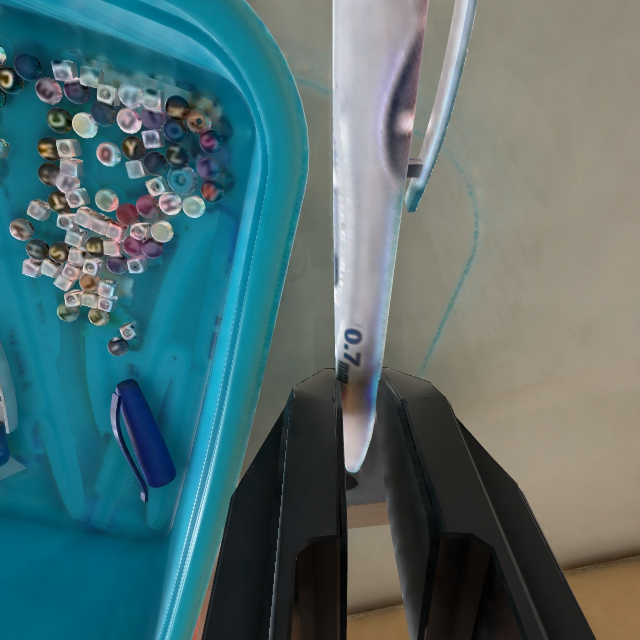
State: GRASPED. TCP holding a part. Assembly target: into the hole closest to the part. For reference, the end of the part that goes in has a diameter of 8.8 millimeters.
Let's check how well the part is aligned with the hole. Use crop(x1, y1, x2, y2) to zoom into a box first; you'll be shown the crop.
crop(280, 410, 400, 530)
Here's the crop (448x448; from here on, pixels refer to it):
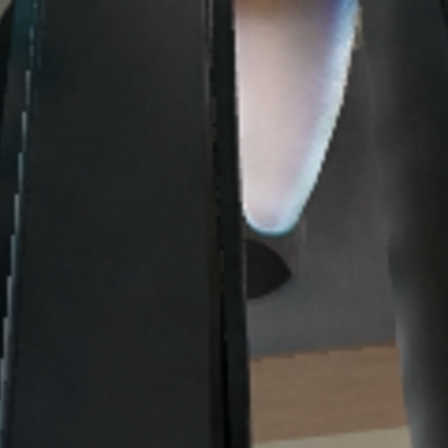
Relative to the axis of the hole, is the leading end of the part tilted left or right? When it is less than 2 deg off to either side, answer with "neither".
neither
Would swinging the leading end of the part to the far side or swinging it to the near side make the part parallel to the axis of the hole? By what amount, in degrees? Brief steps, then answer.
Leading end at [271, 216]
20 mm back along its center line: [282, 53]
If it were straight, that would be at [277, 121]
The difference has a component of 71.1 px to the far side
At about 15.27 px/mm, that's 71.1 / 15.27 = 4.7 mm
Its tail end leans asin(4.7 / 20) = 14° that way, so its leading end points to the near side
So: Far side, 14 deg
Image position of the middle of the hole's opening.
[238, 230]
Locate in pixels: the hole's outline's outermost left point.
[170, 225]
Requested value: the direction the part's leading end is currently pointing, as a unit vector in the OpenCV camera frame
[0.01, 0.74, 0.68]
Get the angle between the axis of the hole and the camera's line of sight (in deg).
16 deg
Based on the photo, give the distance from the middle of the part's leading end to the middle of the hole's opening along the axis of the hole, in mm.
3.9 mm
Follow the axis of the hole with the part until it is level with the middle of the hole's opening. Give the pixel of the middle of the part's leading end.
[270, 231]
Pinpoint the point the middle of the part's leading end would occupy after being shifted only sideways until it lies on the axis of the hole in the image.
[238, 214]
